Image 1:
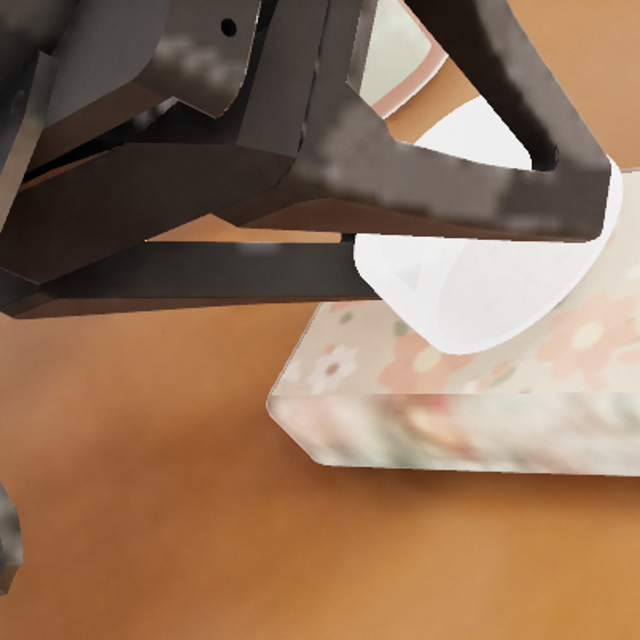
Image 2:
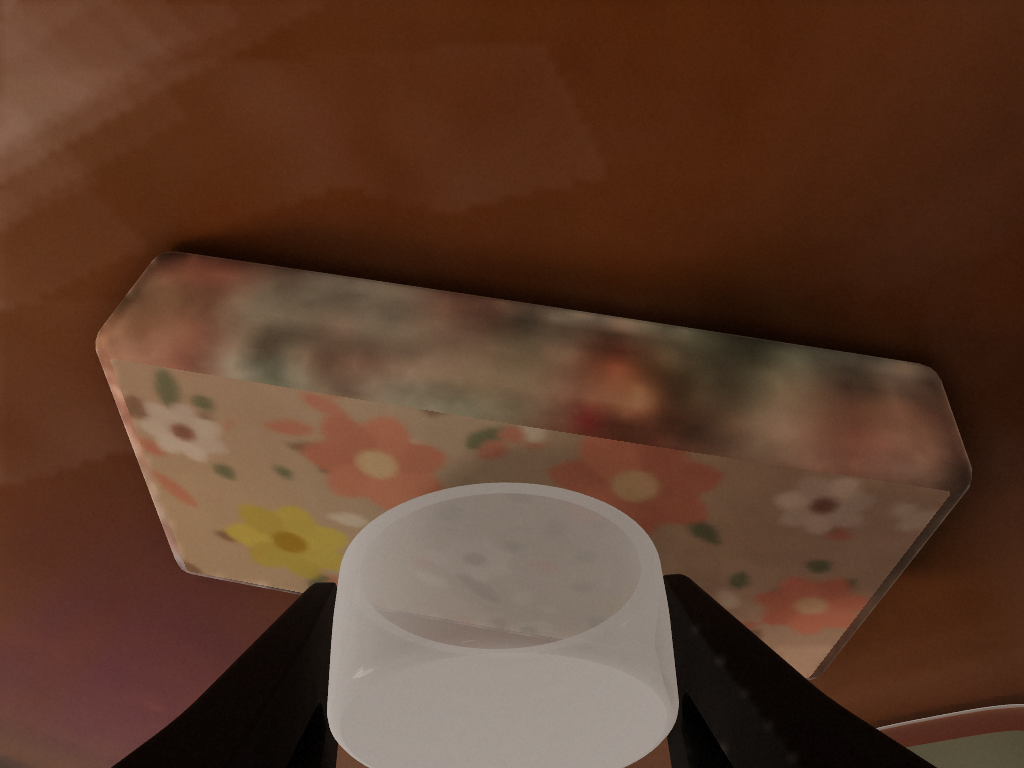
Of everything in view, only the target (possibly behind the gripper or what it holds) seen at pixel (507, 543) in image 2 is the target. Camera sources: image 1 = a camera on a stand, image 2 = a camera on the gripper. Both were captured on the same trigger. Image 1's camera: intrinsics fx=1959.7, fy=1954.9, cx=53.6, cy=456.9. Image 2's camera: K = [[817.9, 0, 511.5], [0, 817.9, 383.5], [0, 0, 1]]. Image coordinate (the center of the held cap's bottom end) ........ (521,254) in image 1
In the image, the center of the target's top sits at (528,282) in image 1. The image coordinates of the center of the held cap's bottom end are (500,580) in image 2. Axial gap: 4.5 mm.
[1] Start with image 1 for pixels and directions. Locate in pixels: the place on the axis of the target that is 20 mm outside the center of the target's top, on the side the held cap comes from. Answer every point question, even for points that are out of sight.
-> (467,208)

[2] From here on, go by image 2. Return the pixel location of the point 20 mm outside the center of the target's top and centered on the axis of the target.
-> (485,679)

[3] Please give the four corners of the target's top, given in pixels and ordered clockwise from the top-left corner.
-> (94,351), (973,484), (817,686), (184,584)

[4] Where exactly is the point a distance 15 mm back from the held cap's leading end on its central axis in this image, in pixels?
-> (503,684)

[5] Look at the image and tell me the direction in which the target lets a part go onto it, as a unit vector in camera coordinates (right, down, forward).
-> [0.13, -0.70, 0.71]

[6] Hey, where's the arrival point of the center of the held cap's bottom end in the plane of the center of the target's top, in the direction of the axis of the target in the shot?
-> (505,552)

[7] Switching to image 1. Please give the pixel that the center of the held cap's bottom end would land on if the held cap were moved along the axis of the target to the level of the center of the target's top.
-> (535,271)

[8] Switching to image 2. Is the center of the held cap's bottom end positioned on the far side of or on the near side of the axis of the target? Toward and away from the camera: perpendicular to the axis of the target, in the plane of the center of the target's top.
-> Far side

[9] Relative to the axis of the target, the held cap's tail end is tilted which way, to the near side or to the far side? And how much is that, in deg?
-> Near side, 1.3°

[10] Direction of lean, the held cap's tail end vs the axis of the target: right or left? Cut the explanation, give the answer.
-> Right

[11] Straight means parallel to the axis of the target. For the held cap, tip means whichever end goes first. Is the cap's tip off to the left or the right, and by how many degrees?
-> The left, 9.2°

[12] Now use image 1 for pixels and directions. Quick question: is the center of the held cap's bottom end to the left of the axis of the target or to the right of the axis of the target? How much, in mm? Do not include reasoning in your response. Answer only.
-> Right, 2 mm

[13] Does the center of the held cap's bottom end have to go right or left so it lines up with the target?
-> Left

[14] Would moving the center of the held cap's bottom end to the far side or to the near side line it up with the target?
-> Near side

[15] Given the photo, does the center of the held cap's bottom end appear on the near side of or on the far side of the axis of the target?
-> Far side
